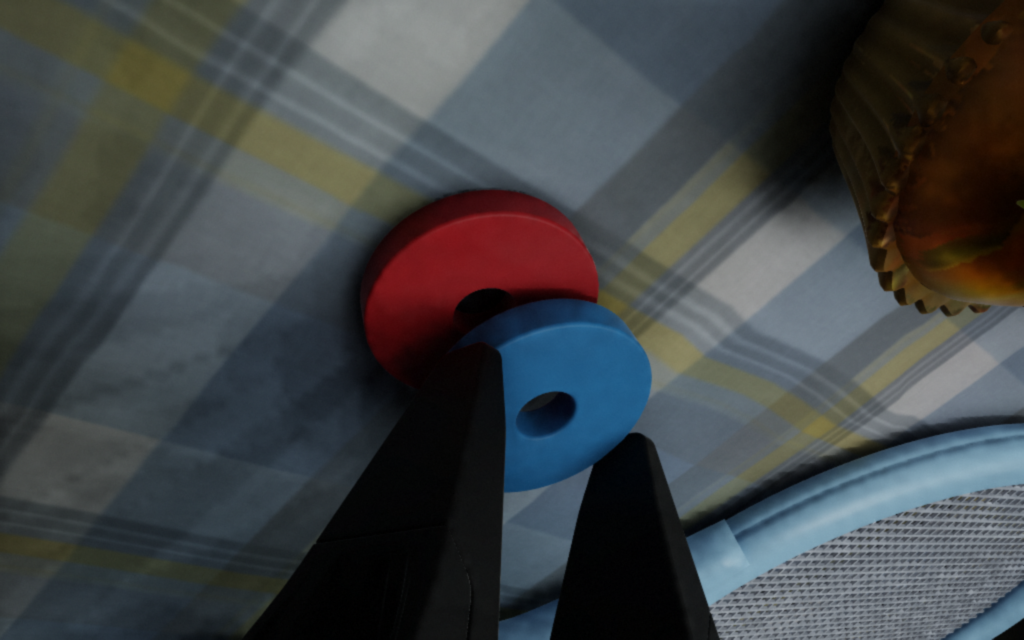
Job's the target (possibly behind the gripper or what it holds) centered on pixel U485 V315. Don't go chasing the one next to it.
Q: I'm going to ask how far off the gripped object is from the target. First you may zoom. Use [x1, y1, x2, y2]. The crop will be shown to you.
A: [310, 120, 750, 560]
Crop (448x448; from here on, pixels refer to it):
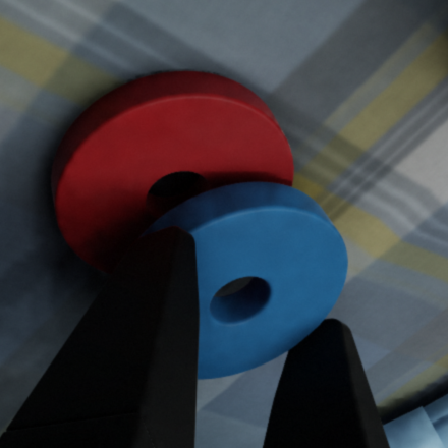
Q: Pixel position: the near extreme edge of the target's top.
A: (143, 103)
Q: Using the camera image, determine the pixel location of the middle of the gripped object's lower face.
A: (226, 272)
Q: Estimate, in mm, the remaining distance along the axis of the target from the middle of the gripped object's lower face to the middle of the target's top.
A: 5.0 mm
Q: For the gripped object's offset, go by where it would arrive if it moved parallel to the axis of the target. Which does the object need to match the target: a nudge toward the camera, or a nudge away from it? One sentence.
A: It needs a nudge toward the camera.
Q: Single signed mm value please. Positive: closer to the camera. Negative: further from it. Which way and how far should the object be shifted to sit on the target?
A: 17.9
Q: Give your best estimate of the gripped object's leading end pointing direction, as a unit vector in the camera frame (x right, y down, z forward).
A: [-0.32, -0.61, 0.73]
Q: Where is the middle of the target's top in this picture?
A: (179, 198)
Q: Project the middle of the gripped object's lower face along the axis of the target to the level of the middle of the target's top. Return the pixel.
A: (219, 254)
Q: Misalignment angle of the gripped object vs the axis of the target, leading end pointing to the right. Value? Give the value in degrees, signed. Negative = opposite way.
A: -5
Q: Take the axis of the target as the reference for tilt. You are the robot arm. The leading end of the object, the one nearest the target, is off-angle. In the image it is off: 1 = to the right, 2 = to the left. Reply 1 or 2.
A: 2
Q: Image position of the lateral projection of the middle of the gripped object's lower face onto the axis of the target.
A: (185, 217)
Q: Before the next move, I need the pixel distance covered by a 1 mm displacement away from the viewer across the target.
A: 4.1
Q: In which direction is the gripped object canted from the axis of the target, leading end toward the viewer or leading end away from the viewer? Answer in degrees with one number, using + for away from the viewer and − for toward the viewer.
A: 1
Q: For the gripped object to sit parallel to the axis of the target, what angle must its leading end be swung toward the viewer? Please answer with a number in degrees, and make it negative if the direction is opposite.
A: 1
